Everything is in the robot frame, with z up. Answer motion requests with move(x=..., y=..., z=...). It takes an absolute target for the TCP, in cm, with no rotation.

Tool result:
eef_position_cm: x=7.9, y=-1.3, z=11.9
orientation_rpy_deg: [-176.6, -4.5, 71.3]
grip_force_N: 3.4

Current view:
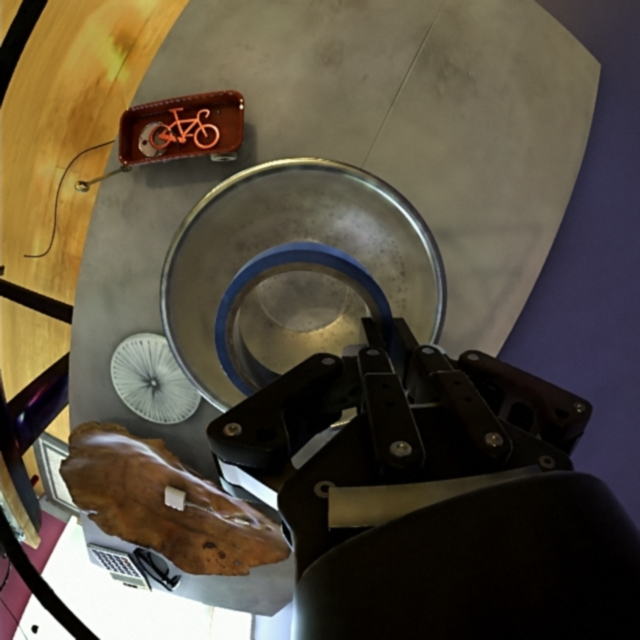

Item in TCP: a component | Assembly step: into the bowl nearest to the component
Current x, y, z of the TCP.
x=7.9, y=-1.3, z=11.9
